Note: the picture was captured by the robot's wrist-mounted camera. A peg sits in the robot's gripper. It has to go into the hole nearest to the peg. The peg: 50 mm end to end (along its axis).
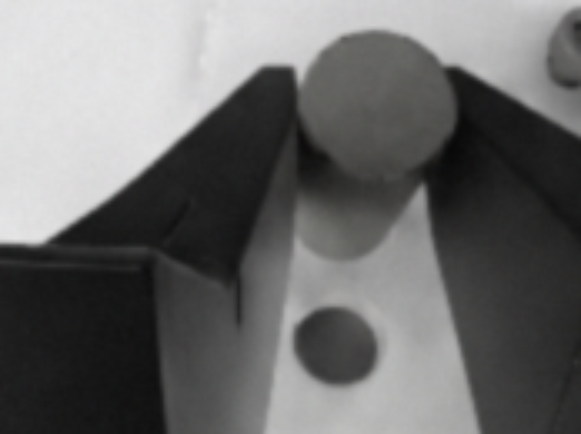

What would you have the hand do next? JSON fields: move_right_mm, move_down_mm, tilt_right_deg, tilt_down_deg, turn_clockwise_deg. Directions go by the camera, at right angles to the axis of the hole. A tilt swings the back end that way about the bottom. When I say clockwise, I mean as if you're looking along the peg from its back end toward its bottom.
{"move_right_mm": 2.1, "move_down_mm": 15.4, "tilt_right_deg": 1, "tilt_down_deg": -5, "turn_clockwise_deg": 0}
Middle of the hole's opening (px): (340,338)
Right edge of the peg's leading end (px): (393,208)
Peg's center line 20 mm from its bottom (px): (353,176)
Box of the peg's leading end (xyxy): [289, 159, 393, 261]
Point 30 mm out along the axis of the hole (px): (360,307)
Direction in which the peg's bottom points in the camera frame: [0.04, 0.37, 0.93]

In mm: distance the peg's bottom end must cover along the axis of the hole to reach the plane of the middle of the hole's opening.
Can't tell exactly from nearly end-on: about 17 to 34 mm. A side view would settle it.
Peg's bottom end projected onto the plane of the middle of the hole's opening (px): (326,255)
